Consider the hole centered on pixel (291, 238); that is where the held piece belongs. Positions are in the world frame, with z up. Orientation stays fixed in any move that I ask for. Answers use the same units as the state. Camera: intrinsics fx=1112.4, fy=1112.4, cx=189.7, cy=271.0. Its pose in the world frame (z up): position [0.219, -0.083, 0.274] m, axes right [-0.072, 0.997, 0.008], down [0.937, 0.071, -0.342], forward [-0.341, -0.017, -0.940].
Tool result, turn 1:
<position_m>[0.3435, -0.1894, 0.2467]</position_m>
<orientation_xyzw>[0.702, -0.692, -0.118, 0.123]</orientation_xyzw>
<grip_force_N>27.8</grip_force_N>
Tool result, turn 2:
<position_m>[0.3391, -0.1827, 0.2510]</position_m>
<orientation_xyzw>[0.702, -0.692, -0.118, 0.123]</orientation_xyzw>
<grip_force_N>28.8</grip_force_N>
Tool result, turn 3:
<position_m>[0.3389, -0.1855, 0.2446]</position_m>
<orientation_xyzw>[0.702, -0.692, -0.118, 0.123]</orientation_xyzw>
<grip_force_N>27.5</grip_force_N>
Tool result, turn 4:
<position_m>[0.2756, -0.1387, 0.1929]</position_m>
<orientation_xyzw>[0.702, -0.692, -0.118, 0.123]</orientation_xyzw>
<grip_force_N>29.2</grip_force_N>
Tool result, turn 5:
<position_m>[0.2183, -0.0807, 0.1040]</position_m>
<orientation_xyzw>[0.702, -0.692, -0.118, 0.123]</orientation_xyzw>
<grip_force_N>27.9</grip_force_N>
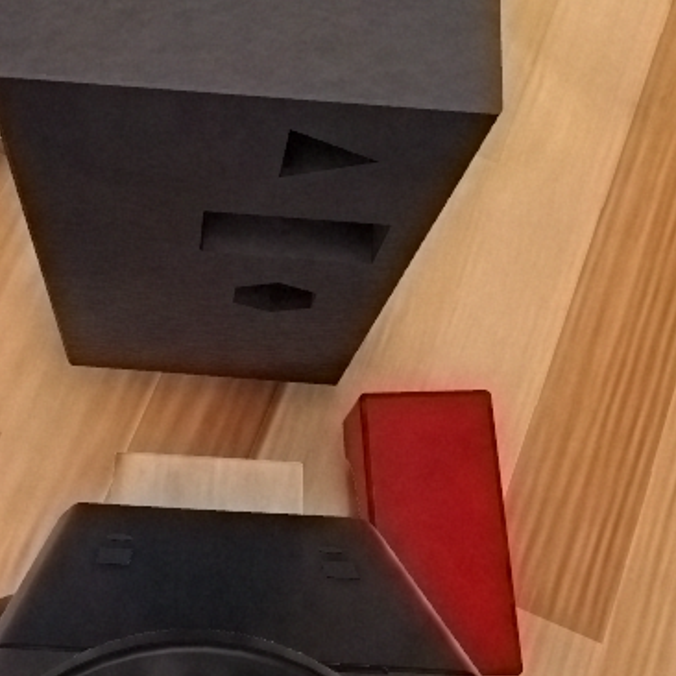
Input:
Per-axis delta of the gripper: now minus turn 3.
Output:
[-0.1206, 0.1048, -0.1406]
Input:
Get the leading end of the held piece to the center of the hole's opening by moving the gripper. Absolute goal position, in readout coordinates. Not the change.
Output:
[0.1763, -0.0689, 0.1008]
